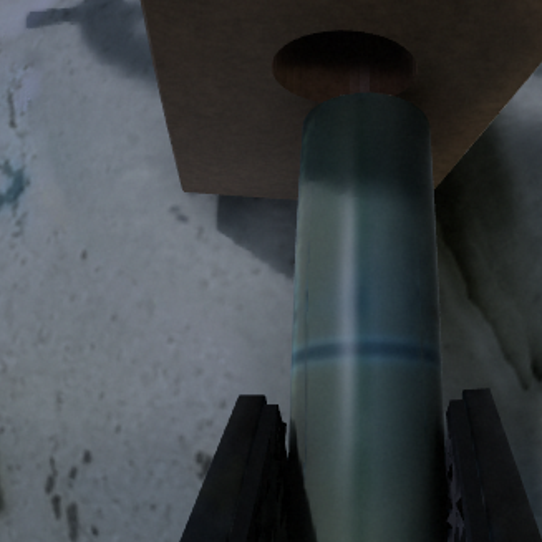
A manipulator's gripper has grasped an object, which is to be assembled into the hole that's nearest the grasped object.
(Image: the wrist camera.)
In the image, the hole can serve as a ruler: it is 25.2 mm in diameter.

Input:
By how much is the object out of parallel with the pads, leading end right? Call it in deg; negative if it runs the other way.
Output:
1
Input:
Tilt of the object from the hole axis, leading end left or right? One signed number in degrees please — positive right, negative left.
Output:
0
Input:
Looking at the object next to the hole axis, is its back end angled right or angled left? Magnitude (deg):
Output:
0°
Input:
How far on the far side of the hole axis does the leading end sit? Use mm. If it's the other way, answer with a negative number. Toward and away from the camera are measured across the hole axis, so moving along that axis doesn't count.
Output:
14
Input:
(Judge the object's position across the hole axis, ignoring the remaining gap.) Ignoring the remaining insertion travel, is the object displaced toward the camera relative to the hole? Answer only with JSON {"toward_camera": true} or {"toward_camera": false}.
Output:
{"toward_camera": false}
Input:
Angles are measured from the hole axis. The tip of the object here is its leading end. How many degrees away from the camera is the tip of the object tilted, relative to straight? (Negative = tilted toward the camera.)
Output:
8°
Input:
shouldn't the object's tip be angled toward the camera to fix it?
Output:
yes
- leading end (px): (366, 128)
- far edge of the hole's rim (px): (344, 104)
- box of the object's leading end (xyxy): [303, 90, 430, 160]
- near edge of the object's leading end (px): (367, 90)
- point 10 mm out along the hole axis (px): (343, 123)
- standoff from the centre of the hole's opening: 4 mm
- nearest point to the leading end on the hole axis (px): (343, 93)
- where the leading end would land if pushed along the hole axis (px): (366, 108)
